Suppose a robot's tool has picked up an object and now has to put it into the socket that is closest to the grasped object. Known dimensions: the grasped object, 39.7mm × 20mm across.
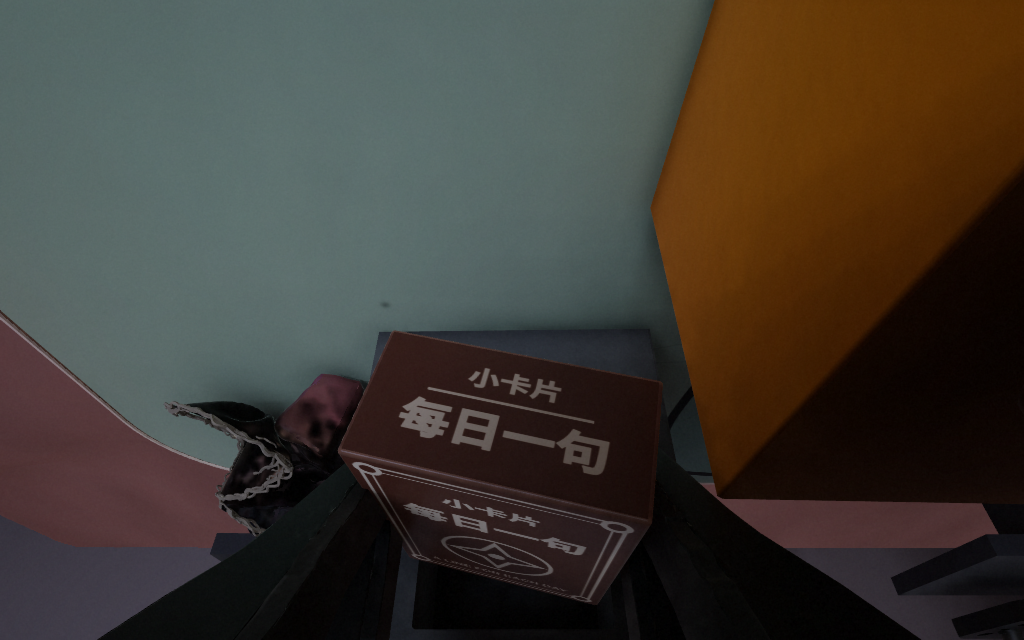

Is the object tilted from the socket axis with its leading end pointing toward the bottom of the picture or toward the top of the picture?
Up
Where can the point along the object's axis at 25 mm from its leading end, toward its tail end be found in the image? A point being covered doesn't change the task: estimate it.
[509, 491]
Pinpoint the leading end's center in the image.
[511, 531]
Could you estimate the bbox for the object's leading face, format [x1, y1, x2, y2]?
[408, 467, 610, 606]
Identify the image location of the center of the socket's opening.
[513, 569]
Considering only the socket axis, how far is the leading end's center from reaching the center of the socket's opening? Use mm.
Hard to tell from nearly end-on: about 10 to 25 mm. A look from the side would settle it.
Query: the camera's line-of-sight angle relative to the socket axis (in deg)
13.8
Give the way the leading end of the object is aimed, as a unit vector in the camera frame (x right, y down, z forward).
[0.01, 0.60, 0.80]
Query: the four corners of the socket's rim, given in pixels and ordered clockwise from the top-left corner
[423, 517], [603, 516], [615, 629], [411, 629]
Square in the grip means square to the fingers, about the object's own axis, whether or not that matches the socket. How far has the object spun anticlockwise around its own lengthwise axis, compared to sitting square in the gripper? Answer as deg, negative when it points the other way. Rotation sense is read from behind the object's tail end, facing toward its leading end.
-13.5
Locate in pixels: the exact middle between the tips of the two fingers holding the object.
[508, 462]
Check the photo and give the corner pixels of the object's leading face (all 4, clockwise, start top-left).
[437, 467], [610, 507], [597, 606], [408, 557]
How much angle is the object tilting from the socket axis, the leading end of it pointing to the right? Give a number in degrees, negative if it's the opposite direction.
-0.6
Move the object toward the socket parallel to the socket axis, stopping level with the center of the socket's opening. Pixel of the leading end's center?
[512, 548]
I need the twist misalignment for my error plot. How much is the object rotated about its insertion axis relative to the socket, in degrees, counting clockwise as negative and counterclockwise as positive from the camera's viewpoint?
-13.2°
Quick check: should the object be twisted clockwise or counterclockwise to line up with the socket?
counterclockwise
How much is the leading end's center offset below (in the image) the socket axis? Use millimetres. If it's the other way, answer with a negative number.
-4.6
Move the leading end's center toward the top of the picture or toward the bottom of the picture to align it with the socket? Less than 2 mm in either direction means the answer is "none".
Down
